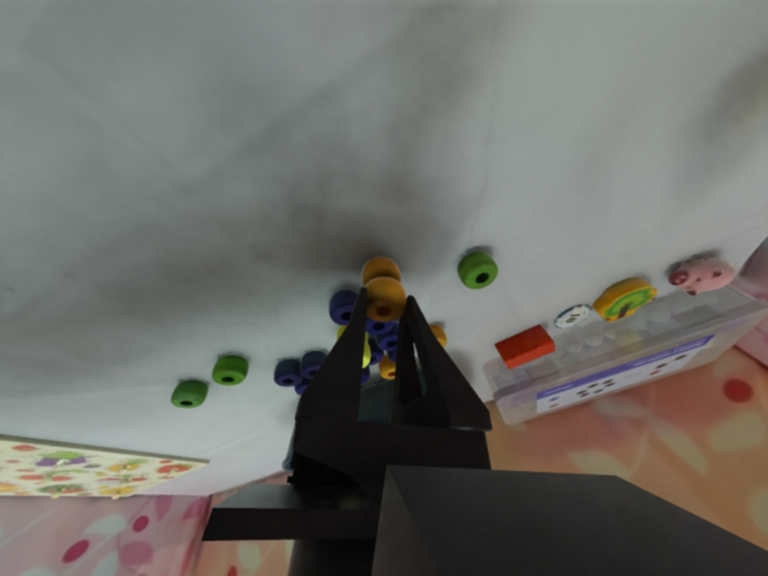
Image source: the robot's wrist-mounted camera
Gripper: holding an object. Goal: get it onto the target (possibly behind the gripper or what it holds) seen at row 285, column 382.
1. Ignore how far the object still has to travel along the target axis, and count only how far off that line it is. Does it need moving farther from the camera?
Yes.

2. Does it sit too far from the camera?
No.

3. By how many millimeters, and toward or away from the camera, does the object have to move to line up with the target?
4.5 mm away from the camera.

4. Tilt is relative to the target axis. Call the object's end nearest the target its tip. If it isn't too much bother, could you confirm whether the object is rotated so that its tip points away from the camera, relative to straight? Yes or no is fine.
No

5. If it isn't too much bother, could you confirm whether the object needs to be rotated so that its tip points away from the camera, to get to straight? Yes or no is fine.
Yes

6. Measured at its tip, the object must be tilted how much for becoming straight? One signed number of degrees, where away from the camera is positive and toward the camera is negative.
+3.7°

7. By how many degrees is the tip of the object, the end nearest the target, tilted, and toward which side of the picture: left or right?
10.6° to the right
